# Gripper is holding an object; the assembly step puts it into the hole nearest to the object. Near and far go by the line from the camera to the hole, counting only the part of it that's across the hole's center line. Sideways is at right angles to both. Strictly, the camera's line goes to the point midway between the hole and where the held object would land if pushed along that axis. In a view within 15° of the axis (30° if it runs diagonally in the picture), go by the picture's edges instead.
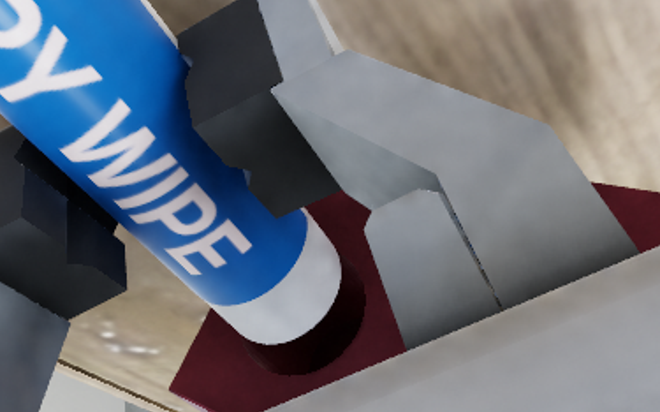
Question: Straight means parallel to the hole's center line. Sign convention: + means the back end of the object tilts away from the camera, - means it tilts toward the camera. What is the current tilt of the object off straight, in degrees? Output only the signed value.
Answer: +4

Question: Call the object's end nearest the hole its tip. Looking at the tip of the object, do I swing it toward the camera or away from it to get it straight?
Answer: Away
